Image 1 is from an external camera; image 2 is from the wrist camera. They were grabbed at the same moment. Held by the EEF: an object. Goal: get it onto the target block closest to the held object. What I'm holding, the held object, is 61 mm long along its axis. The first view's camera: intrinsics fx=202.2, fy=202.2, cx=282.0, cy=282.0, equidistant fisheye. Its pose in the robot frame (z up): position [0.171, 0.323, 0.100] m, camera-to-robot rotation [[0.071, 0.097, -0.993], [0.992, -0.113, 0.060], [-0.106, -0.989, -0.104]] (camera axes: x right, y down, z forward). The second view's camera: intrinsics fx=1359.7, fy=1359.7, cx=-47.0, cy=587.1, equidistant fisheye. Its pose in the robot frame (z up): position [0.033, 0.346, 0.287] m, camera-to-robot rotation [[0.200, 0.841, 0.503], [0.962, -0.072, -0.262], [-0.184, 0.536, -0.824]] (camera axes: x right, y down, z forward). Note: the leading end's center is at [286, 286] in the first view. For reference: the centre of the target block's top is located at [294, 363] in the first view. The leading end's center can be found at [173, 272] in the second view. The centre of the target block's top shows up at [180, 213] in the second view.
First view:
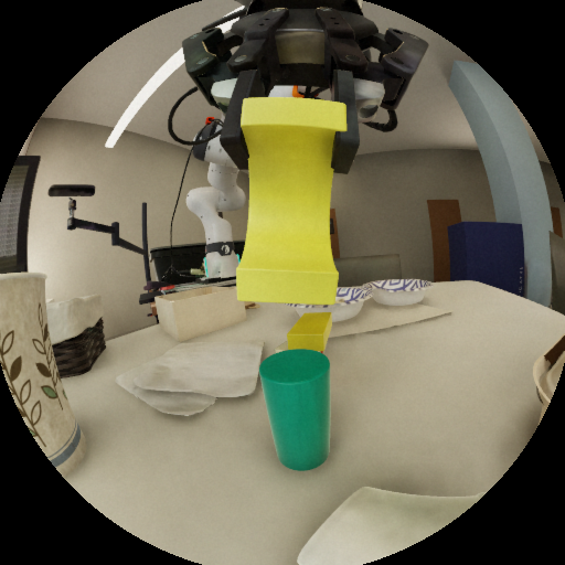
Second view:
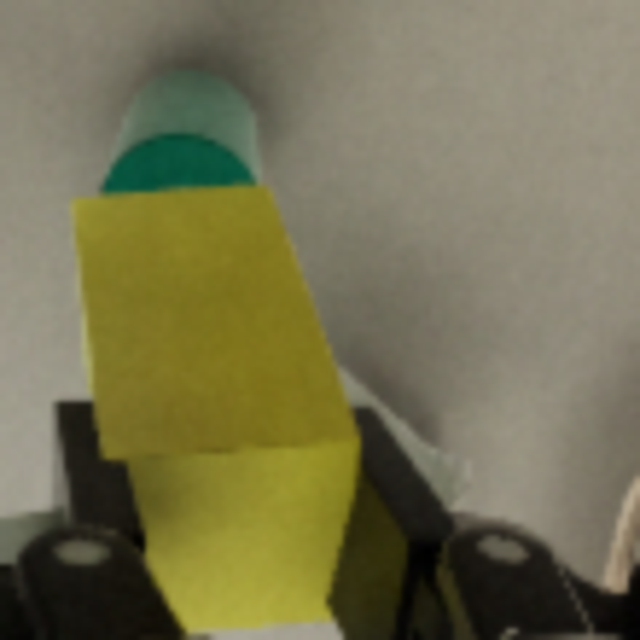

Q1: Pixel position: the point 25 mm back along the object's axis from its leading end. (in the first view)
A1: [289, 215]

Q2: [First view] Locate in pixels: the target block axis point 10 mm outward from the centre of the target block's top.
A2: [291, 340]

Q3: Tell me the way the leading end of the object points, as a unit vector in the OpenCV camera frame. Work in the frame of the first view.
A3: [-0.04, 0.95, 0.32]

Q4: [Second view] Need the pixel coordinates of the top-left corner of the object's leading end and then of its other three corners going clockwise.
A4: [69, 196], [269, 181], [267, 344], [84, 359]

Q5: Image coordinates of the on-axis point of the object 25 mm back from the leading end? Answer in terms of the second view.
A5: [195, 368]

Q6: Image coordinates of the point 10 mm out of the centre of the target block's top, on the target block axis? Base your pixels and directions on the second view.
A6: [178, 230]

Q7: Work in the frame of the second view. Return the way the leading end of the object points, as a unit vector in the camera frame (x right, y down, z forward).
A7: [0.01, -0.70, 0.71]

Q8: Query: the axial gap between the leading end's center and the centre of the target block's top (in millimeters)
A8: 31

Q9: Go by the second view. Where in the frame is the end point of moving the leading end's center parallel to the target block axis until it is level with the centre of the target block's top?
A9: [180, 214]

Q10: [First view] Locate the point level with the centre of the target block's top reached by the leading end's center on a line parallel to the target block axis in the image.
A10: [294, 363]

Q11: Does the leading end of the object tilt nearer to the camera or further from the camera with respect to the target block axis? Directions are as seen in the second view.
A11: Nearer

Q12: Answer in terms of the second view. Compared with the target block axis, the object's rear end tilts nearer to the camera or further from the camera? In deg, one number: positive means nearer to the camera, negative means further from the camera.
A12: -11

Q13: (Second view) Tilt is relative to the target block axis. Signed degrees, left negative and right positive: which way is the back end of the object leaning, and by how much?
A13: +10°

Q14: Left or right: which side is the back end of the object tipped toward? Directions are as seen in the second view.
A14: Right

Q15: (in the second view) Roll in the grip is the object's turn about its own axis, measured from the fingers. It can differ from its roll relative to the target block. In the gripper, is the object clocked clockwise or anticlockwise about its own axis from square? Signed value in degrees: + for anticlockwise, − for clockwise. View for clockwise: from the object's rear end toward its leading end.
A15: 7

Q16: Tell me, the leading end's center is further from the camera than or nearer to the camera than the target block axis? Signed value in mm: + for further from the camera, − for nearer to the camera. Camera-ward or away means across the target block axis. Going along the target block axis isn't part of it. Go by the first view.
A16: 0
